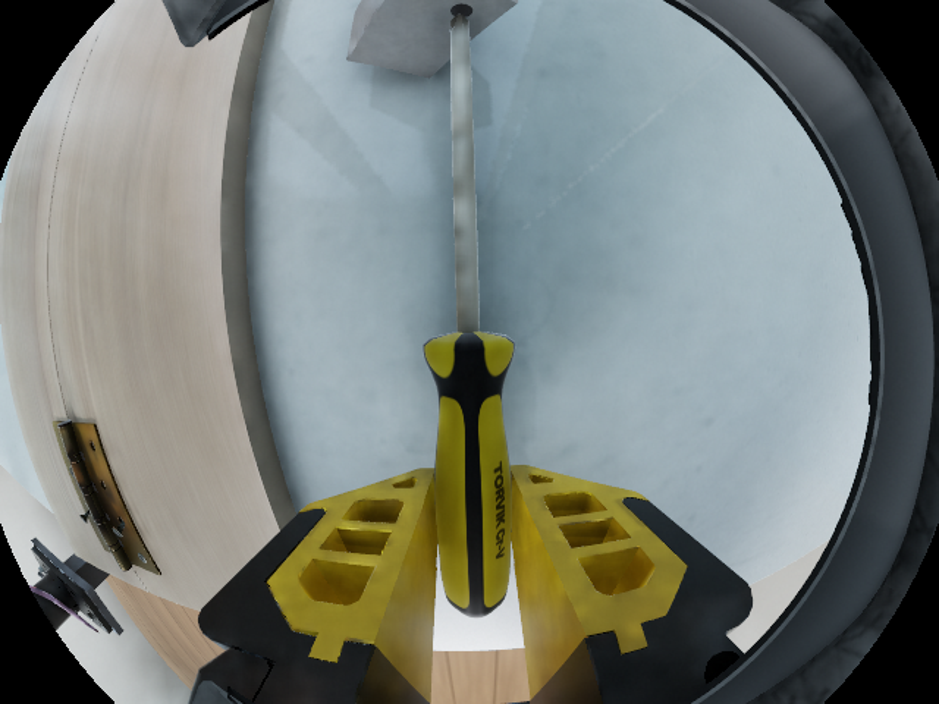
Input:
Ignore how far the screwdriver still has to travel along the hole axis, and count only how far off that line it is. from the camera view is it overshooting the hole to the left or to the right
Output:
to the left

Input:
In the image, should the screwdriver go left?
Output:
No

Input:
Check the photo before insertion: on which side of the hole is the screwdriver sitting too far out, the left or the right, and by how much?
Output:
The left, 1 mm
